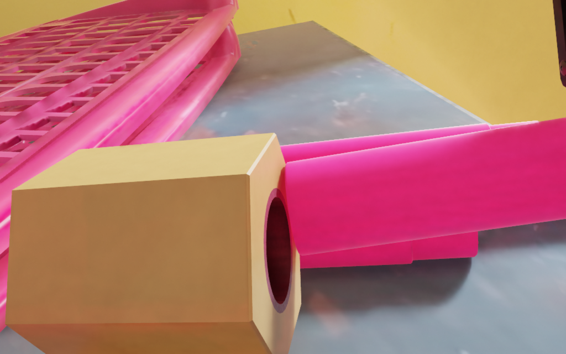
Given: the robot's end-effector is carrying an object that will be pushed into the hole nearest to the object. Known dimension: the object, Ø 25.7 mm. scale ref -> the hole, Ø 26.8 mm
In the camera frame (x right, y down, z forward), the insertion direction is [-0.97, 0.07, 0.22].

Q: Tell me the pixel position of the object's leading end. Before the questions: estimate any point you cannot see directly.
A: x=293, y=208
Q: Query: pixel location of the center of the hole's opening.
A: x=279, y=249
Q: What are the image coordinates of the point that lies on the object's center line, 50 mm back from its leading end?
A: x=480, y=180
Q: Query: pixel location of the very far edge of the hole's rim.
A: x=290, y=247
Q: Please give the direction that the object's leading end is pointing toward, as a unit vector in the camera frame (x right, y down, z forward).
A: [-0.98, 0.15, 0.12]
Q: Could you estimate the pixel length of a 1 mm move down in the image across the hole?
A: 4.0
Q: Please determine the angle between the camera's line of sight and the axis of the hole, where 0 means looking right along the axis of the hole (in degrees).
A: 77 degrees
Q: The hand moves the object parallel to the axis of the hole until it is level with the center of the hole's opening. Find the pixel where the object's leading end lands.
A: x=287, y=209
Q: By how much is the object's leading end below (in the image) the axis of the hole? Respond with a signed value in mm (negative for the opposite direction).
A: -10
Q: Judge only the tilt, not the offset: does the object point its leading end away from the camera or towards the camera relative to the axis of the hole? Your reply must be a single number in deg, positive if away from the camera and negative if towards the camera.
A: -5
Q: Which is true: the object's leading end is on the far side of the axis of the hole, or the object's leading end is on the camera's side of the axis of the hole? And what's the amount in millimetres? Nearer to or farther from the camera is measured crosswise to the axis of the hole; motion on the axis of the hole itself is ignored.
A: Far side, 11 mm
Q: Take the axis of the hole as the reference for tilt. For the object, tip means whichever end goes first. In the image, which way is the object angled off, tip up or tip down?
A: Tip down
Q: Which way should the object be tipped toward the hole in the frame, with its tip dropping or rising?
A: rising
